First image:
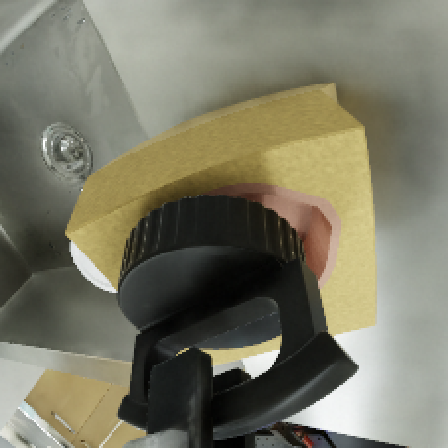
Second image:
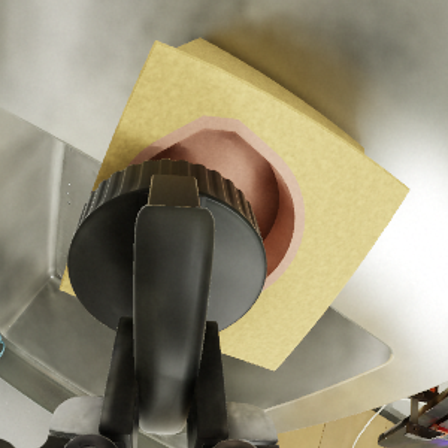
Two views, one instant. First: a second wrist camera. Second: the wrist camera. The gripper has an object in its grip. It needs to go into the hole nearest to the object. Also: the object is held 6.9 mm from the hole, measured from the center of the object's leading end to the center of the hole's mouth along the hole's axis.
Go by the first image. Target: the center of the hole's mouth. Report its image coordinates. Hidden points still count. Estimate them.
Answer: (246, 265)
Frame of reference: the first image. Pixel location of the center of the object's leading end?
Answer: (214, 262)
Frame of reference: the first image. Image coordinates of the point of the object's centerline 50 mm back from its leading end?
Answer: (212, 384)
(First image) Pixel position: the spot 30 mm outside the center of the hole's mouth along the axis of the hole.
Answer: (257, 319)
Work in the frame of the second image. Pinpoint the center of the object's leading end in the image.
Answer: (167, 242)
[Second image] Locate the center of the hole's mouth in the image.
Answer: (208, 227)
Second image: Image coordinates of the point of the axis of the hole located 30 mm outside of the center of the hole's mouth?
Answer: (211, 264)
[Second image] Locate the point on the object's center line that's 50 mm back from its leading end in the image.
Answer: (164, 348)
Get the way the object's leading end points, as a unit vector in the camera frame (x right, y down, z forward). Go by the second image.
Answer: [-0.01, -0.63, 0.77]
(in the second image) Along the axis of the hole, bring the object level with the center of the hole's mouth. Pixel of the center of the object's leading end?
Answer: (168, 235)
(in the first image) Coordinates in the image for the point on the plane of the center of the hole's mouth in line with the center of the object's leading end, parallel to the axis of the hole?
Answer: (213, 251)
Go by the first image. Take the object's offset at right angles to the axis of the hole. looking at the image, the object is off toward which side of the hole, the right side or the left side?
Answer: the left side
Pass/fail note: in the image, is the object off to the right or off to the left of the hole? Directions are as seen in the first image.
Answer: Off to the left
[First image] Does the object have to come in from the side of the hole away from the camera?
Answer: No
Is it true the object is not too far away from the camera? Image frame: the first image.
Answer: Yes
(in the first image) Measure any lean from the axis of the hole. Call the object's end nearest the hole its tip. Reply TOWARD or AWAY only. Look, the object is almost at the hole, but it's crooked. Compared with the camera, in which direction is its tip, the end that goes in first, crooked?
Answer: TOWARD
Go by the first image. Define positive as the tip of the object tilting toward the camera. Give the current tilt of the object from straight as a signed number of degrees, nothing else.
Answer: 8
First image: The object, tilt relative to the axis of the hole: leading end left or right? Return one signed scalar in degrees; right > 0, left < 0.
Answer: +6
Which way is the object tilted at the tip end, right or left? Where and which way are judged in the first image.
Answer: Right
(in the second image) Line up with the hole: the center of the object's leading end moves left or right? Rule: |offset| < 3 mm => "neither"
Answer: right
